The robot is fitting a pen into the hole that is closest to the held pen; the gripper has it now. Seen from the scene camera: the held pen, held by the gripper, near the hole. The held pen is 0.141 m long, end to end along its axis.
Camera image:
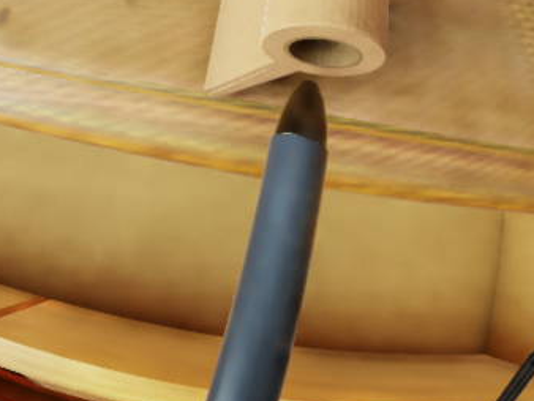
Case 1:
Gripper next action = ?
Tilt the pen's tail end 13 degrees farther from the camera, pivoting on its leading end. Shift the pen 2 mm right and 7 mm closer to the camera. Then slide it straight in.
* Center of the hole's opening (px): (323, 53)
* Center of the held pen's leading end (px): (309, 83)
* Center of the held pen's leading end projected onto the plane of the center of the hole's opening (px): (311, 66)
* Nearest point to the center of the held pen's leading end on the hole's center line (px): (321, 71)
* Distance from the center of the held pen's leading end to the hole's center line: 7 mm
